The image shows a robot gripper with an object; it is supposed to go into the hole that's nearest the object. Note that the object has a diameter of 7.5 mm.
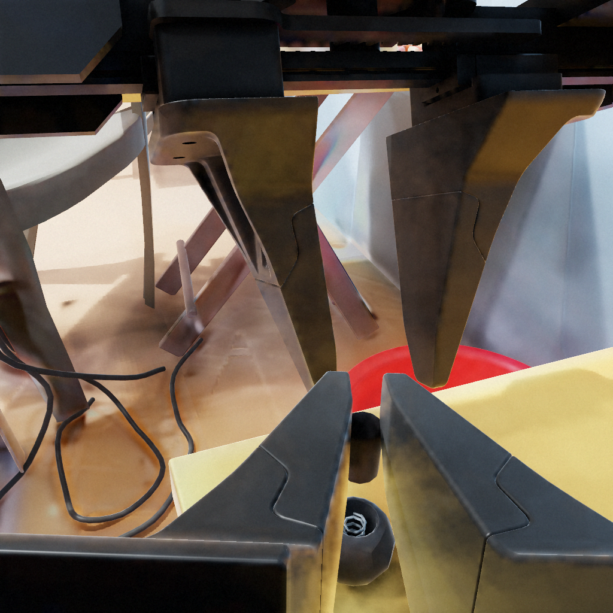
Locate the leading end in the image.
(359, 469)
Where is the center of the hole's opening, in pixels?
(355, 517)
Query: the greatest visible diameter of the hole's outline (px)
44
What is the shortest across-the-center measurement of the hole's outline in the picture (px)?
35
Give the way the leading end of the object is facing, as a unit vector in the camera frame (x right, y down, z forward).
[-0.01, 0.82, 0.57]
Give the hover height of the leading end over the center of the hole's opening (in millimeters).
14
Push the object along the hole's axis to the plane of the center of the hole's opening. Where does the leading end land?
(354, 515)
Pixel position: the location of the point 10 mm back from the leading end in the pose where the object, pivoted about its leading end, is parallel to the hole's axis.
(362, 431)
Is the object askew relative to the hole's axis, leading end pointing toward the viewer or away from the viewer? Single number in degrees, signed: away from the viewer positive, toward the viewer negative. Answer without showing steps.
4
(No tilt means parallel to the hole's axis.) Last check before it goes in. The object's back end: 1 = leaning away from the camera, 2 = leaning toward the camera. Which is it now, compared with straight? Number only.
2
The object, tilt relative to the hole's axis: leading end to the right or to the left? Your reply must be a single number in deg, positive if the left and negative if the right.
0
